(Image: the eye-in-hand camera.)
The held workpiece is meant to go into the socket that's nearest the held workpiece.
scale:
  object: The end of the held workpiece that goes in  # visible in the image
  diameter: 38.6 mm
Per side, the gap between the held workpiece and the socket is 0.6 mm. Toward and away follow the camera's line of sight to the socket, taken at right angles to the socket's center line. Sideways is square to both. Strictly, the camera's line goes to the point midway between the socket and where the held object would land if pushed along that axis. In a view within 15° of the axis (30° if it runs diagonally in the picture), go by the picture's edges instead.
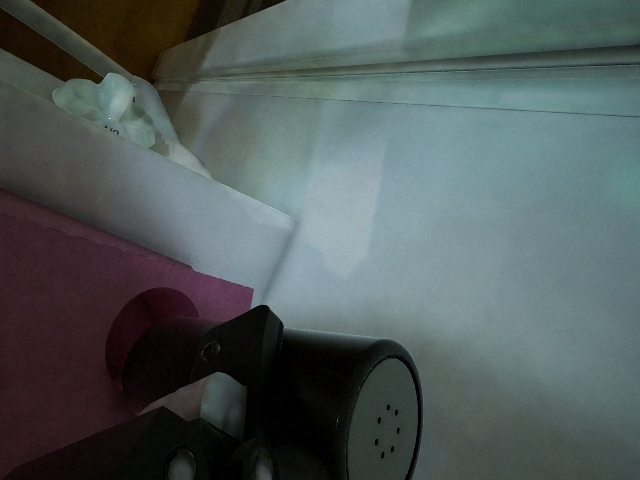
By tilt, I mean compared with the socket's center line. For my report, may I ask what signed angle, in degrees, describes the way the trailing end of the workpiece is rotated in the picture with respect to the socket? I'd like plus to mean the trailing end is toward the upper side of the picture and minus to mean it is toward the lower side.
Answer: -2°

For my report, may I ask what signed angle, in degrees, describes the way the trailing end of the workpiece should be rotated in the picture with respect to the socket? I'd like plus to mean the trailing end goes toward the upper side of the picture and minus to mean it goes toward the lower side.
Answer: +2°

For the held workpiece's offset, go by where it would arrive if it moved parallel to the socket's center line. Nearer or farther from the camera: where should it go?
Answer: nearer

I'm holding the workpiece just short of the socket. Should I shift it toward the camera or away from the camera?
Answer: I should shift it toward the camera.

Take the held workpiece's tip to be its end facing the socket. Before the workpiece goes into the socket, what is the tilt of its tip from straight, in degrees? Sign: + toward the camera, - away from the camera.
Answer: -7°

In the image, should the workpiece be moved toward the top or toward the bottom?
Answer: Top
